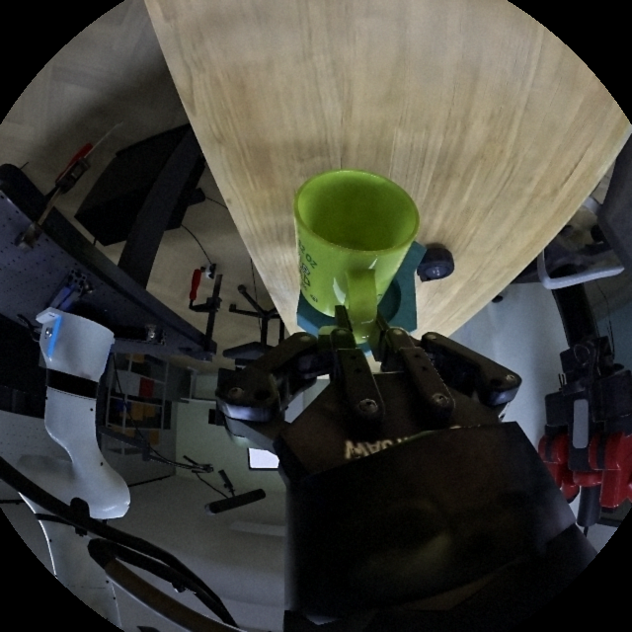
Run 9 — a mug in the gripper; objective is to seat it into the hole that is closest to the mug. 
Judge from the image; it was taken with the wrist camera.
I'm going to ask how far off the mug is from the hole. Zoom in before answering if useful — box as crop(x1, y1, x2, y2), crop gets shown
crop(240, 160, 450, 370)
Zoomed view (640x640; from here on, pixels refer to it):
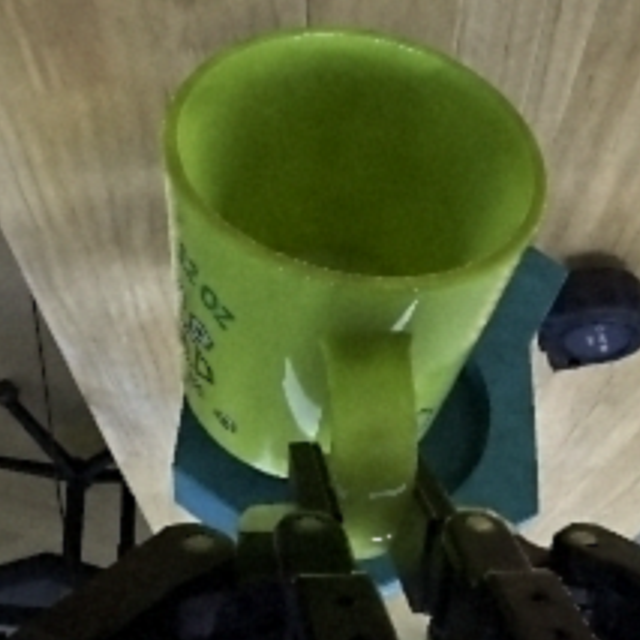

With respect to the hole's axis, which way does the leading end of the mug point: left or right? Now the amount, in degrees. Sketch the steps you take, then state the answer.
Leading end at (313, 360)
50 mm back along its center line: (334, 261)
If it were straight, that would be at (337, 263)
The difference has a component of 3.7 px left
At about 3.82 px/mm, that's 3.7 / 3.82 = 1.0 mm
Its rear end leans asin(1.0 / 50) = 1° that way, so its leading end points right
So: right, 1 degree

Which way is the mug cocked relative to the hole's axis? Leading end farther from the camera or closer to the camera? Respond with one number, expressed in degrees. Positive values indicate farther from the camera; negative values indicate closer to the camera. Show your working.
Leading end at (313, 360)
50 mm back along its center line: (334, 261)
If it were straight, that would be at (337, 263)
The difference has a component of 0.7 px farther from the camera
At about 2.91 px/mm, that's 0.7 / 2.91 = 0.2 mm
Its rear end leans asin(0.2 / 50) = 0° that way
So: 0
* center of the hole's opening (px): (368, 394)
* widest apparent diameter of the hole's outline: 257 px
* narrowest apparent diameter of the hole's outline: 221 px
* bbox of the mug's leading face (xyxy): [179, 257, 441, 484]
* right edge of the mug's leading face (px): (439, 402)
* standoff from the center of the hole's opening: 19.9 mm
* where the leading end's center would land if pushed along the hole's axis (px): (305, 391)
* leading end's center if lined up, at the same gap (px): (380, 364)
